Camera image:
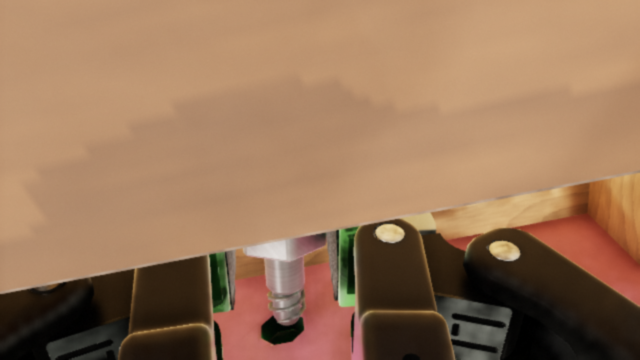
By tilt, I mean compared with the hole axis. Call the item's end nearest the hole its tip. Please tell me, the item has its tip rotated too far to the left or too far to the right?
Too far to the left.

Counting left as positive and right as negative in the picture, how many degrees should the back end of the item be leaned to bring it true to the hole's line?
9°

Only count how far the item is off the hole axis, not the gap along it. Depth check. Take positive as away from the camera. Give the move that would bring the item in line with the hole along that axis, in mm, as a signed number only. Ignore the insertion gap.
+0.7

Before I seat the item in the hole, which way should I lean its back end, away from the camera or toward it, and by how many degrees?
Toward the camera, by 6 degrees.

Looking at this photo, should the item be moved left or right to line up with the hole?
It should be moved left.

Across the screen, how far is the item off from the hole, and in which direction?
1.9 mm to the right
